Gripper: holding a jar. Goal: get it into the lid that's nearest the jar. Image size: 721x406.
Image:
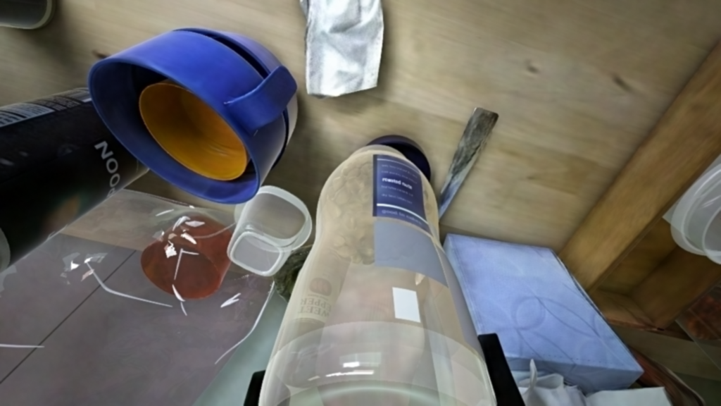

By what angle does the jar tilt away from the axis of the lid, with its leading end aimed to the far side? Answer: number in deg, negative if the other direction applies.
0

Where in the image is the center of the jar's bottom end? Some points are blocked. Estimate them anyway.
[376, 178]

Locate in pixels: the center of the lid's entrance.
[392, 177]

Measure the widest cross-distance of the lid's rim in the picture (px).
72 px

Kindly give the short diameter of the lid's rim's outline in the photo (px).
64 px

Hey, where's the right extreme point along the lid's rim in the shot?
[428, 175]

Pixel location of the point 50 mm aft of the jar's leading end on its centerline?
[377, 209]

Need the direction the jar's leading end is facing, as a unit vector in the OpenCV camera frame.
[0.04, -0.51, 0.86]

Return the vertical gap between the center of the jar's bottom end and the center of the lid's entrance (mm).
2.3 mm

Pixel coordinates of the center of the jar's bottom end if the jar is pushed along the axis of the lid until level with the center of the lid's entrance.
[376, 177]

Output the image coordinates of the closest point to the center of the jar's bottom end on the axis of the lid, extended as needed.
[392, 178]
